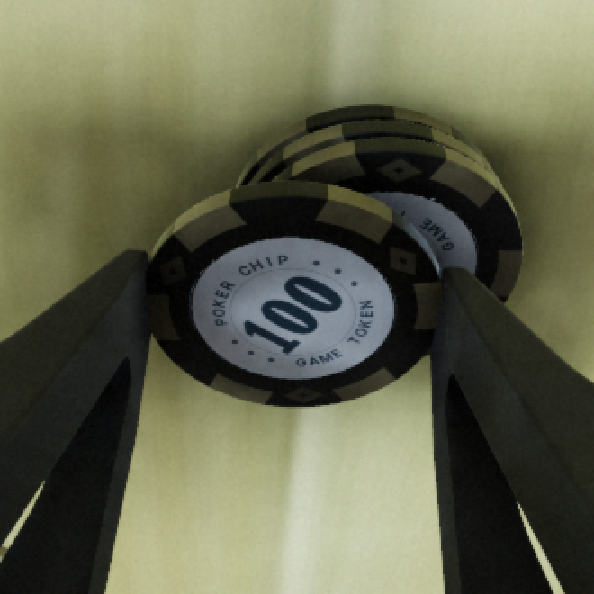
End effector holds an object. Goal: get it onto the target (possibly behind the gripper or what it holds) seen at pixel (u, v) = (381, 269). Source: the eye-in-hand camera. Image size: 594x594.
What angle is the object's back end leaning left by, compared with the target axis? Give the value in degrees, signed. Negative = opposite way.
0

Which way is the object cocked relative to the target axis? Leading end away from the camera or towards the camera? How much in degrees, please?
0 degrees

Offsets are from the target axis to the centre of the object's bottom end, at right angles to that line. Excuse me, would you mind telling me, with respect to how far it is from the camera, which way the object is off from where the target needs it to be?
Too far from the camera

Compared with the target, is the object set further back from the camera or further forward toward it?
Further back
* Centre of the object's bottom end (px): (293, 298)
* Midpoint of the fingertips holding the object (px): (293, 295)
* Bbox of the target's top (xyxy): [238, 150, 523, 364]
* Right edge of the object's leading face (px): (441, 293)
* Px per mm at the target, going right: 7.2

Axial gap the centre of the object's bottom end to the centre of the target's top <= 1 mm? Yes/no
No
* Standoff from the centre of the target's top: 4.9 mm
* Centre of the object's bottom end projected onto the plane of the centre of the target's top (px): (294, 274)
